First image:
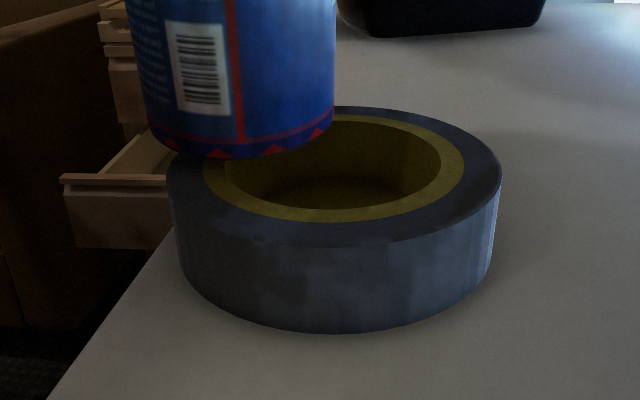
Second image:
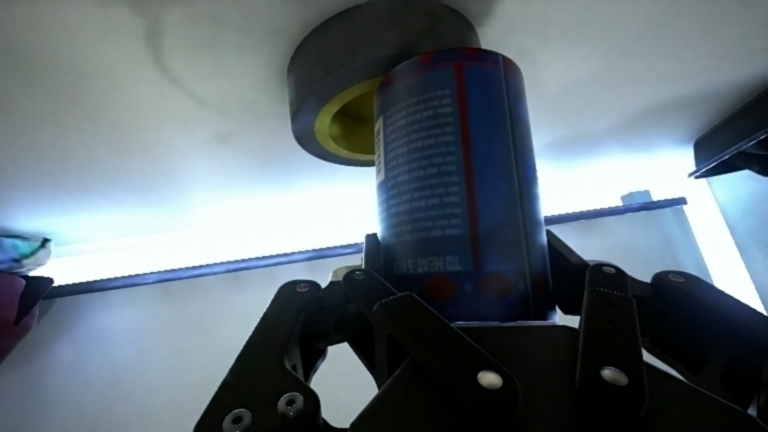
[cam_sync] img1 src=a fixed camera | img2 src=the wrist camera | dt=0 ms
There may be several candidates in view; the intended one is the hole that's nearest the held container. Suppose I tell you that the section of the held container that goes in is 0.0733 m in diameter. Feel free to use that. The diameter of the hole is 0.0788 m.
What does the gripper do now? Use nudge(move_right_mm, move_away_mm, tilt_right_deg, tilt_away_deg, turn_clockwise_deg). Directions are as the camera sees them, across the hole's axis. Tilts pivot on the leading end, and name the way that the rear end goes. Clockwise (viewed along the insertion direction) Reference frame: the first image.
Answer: nudge(33.4, -27.5, -1, 8, 0)
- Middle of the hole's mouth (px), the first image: [332, 157]
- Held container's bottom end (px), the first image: [242, 114]
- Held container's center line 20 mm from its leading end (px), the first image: [238, 67]
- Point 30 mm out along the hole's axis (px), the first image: [331, 77]
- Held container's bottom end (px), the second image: [446, 97]
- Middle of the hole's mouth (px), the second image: [393, 125]
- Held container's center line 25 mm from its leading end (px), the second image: [449, 142]
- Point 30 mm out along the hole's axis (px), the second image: [401, 170]
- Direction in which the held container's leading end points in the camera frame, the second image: [-0.03, -0.97, 0.24]
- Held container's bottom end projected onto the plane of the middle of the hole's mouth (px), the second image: [442, 82]
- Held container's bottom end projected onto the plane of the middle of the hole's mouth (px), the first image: [244, 135]
